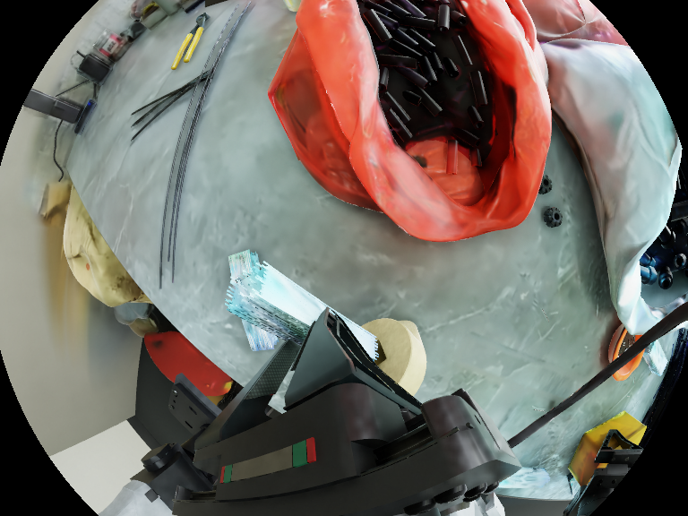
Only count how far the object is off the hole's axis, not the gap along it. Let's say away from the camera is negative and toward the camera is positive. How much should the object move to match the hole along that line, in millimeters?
+4.4 mm
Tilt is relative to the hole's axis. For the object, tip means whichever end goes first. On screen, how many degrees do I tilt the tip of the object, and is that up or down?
6.1°, down
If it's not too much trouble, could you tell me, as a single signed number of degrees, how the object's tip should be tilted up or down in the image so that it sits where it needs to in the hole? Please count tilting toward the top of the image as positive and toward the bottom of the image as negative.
-6.1°
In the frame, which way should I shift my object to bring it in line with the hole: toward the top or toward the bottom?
bottom
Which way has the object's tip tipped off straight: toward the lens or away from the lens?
Away from the lens, by 13.4°.
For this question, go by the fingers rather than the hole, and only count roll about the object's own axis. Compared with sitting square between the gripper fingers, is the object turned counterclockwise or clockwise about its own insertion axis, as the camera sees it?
Clockwise
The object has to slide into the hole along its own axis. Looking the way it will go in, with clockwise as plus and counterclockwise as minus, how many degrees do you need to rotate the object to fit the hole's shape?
-23.5°
